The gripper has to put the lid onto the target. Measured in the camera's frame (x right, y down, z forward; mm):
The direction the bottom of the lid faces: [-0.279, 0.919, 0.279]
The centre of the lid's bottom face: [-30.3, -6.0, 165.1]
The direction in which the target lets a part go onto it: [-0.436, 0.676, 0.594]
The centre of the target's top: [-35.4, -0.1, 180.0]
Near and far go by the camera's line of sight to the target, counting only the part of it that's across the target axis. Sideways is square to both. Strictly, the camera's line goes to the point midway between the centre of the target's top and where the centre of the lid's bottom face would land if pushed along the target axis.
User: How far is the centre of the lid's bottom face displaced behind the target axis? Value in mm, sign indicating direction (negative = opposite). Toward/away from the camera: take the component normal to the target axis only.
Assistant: -7

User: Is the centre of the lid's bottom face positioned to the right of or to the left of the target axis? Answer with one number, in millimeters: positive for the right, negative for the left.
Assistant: -1

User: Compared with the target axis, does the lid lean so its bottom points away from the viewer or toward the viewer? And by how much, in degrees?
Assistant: 22° toward

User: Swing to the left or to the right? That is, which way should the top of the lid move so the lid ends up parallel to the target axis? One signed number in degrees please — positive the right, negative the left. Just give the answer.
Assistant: +11
